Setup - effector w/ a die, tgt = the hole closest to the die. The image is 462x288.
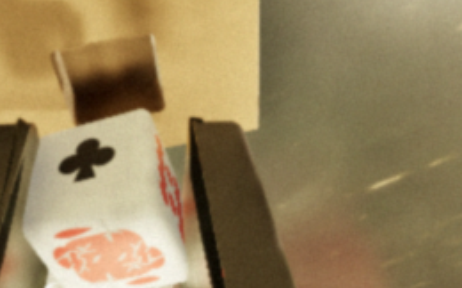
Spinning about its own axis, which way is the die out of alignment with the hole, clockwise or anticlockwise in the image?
It's out anticlockwise.
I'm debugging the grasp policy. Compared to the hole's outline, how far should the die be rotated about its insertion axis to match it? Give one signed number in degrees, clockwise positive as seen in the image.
9.3°
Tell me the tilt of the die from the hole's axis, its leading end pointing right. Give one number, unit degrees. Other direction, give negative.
6.3
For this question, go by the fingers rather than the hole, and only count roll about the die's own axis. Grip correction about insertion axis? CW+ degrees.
+19.5°
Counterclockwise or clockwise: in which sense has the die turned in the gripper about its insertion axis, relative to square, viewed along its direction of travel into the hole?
Counterclockwise
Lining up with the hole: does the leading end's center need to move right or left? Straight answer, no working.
Right
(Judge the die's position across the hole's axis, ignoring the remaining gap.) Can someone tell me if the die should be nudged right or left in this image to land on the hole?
It should be nudged right.
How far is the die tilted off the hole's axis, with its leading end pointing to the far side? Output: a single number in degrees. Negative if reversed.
5.0
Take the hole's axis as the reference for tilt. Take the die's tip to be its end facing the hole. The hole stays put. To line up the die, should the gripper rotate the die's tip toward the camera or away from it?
Rotate the tip 5.0° toward the camera.
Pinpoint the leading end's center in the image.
[112, 161]
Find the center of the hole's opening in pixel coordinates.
[111, 83]
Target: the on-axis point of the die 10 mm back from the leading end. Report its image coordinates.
[109, 216]
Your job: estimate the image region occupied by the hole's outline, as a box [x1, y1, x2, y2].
[47, 29, 166, 129]
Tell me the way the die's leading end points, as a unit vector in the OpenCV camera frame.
[0.00, -0.56, 0.83]
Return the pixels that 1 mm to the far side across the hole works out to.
4.6
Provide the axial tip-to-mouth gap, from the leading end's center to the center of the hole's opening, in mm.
17.7 mm
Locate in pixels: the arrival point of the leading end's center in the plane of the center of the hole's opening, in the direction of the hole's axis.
[104, 85]
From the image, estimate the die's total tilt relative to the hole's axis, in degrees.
8.0 deg
